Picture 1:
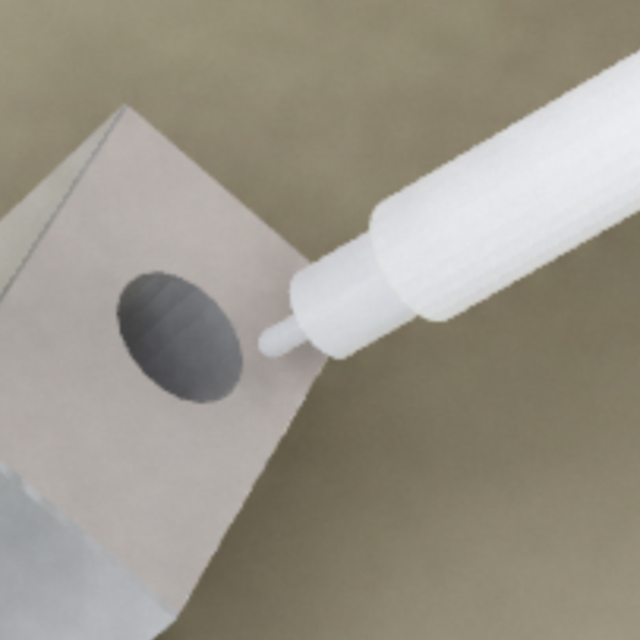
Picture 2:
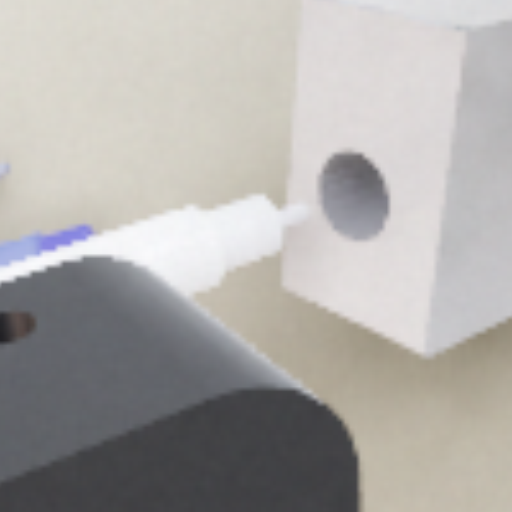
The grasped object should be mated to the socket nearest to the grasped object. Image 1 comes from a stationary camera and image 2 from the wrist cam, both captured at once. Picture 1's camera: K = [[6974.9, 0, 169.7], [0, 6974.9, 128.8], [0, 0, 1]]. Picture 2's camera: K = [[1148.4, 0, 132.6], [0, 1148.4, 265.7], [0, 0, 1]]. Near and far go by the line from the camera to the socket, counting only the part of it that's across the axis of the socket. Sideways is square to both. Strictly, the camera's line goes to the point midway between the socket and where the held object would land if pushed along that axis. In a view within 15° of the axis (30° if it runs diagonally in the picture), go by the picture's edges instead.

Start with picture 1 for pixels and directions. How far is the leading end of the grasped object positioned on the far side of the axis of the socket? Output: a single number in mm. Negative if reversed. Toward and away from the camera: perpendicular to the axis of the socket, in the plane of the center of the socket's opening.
5
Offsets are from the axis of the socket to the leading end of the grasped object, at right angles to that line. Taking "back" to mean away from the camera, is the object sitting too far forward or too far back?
too far back
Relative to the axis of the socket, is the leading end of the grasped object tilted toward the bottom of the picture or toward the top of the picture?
Up
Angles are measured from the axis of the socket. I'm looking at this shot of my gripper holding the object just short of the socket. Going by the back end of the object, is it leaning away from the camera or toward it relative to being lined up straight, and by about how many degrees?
Away from the camera, 10°
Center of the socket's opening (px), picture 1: [180, 337]
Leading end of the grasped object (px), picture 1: [261, 349]
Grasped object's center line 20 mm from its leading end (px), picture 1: [432, 250]
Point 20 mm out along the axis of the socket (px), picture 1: [308, 222]
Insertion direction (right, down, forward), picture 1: [-0.55, 0.52, 0.65]
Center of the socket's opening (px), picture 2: [352, 196]
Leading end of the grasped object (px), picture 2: [308, 209]
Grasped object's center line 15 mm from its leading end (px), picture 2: [220, 239]
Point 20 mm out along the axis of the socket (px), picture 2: [251, 230]
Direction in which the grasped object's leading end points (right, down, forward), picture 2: [0.88, -0.30, 0.35]
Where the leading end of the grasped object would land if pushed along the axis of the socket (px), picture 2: [317, 206]
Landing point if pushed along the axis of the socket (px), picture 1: [249, 360]
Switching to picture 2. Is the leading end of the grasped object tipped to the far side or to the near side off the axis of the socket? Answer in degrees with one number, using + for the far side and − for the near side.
-14
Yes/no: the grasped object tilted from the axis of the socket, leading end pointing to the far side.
No
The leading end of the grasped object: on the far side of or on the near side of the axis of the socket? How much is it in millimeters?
7 mm to the far side
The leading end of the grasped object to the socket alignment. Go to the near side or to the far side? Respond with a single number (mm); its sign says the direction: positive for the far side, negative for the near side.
-7
